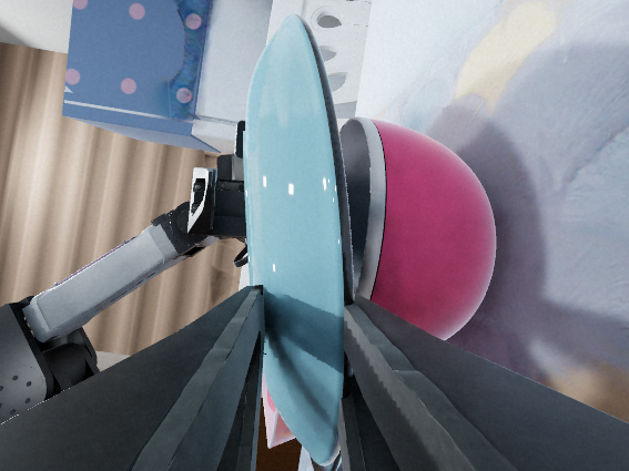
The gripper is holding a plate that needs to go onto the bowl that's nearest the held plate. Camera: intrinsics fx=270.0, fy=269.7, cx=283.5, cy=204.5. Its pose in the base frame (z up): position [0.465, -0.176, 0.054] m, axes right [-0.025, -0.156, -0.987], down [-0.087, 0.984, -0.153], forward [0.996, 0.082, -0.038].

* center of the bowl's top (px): (328, 229)
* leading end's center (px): (289, 226)
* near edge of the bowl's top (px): (367, 235)
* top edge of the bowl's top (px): (343, 123)
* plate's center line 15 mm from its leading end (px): (261, 227)
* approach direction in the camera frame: [0.99, 0.15, 0.04]
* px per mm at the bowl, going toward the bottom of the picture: 1.8
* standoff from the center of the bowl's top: 22 mm
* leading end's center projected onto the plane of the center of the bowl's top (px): (331, 232)

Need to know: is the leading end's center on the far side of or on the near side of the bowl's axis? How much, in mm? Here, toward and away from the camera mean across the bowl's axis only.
Can't tell exactly from this view: somewhere between 13 mm to the near side and 1 mm to the near side. A closer look or another angle would help.

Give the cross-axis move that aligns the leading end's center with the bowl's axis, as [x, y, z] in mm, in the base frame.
[9.2, 0.3, 0.0]

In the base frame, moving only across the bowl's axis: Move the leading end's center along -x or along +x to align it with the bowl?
+x

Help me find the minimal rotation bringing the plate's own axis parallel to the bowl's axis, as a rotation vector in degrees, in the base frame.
[11, 6, 0]

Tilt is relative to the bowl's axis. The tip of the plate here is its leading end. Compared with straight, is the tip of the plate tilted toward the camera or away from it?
The tip is tilted 4° away from the camera.

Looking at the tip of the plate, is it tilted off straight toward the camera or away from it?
Away

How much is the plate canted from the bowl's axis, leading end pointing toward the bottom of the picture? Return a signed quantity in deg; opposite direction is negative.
-12

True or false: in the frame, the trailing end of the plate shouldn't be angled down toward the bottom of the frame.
True
